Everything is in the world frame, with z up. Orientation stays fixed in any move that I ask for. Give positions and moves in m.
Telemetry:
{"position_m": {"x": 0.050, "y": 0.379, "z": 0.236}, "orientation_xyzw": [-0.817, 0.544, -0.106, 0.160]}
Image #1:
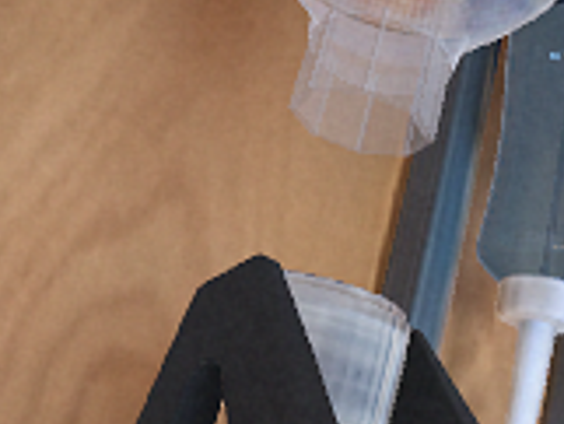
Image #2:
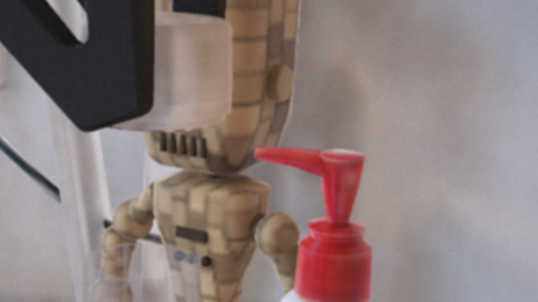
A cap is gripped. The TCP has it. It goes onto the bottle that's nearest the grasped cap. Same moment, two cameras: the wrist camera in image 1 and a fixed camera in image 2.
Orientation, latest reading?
[-0.817, 0.544, -0.106, 0.160]
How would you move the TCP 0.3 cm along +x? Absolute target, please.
{"x": 0.053, "y": 0.379, "z": 0.236}
